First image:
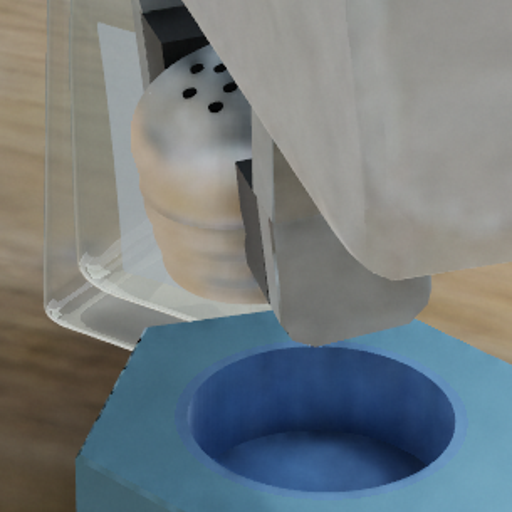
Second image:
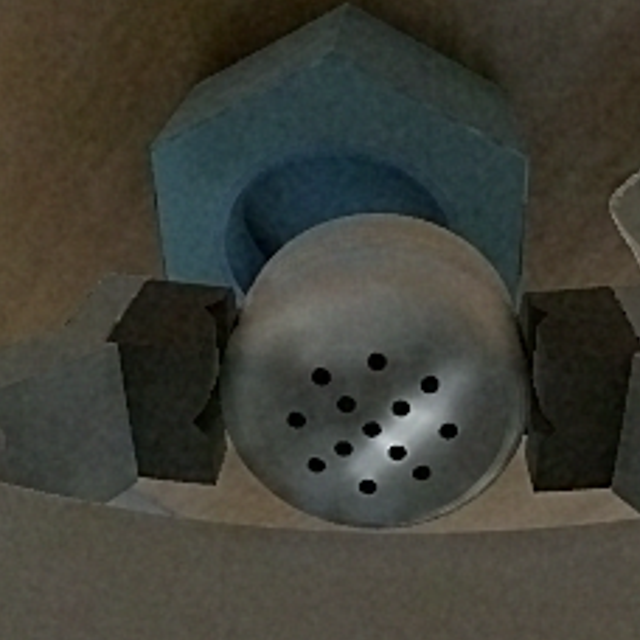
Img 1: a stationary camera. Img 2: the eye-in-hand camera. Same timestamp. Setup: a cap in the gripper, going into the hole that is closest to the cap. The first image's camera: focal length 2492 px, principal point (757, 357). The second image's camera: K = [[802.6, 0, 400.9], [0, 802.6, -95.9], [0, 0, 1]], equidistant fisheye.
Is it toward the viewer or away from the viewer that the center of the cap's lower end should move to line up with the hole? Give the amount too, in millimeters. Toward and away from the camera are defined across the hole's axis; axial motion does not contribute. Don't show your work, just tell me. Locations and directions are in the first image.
5.7 mm toward

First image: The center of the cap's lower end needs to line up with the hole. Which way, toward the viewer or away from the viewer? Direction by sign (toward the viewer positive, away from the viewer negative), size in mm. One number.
+5.7

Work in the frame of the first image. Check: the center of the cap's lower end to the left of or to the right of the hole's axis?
Left

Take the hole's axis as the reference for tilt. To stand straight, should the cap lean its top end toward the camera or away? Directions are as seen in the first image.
away

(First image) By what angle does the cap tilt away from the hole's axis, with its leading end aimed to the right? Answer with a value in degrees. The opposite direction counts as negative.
+15

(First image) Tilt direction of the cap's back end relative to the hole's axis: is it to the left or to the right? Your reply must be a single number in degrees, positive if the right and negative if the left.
-15
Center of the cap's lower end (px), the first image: (292, 223)
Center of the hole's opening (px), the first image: (322, 416)
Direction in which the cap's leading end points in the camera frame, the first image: [0.13, 0.77, 0.62]
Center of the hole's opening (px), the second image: (337, 252)
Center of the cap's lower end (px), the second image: (379, 342)
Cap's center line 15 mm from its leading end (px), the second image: (374, 396)
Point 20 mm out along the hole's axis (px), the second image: (325, 334)
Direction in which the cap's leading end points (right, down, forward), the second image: [0.00, 0.16, 0.99]
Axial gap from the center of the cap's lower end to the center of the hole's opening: 24.7 mm
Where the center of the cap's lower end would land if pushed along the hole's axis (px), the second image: (384, 239)
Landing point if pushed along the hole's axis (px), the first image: (287, 390)

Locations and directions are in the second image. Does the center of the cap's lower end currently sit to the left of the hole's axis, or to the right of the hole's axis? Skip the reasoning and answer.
Right

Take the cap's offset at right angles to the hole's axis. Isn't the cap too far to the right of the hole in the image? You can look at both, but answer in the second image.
Yes
